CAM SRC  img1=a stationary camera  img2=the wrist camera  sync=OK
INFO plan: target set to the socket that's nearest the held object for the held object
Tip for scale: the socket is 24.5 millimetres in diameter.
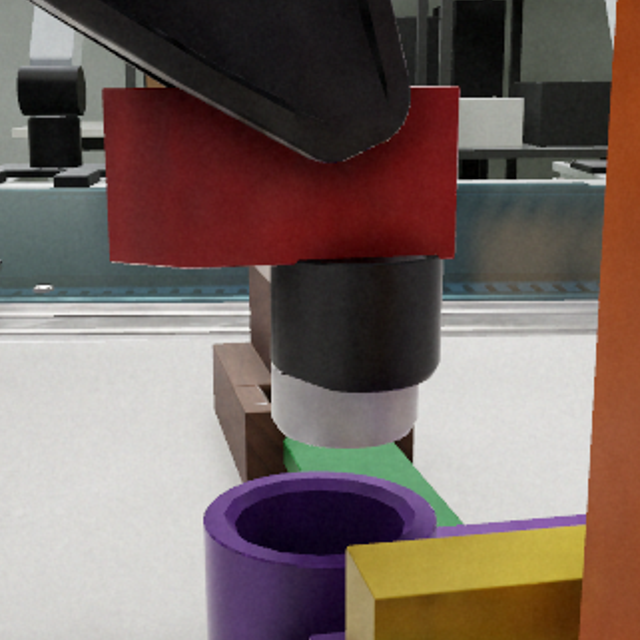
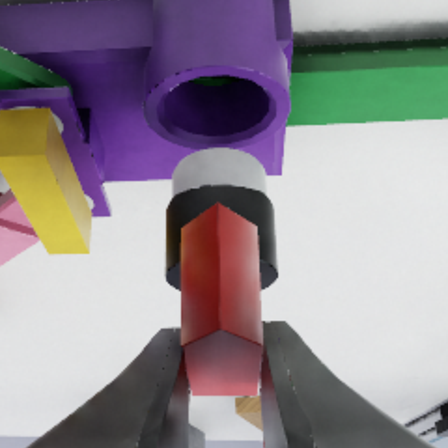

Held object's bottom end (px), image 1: (344, 427)
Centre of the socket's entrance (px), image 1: (319, 513)
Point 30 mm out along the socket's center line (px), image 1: (319, 313)
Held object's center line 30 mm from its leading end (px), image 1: (345, 219)
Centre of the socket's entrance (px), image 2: (216, 112)
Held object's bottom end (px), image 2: (218, 168)
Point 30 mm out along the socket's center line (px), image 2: (220, 229)
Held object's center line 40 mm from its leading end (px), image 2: (222, 341)
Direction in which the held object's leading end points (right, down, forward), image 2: [0.01, -0.88, 0.47]
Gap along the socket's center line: 1.30 cm
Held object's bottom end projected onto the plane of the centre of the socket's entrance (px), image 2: (217, 121)
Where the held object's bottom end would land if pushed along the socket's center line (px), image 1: (344, 510)

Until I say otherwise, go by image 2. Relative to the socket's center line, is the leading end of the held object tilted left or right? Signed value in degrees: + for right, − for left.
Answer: 0

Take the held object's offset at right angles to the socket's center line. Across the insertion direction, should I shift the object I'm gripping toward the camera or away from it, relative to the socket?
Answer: I should shift it toward the camera.

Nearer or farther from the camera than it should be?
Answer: farther

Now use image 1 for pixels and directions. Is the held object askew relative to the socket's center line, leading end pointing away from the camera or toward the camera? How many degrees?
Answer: 0 deg
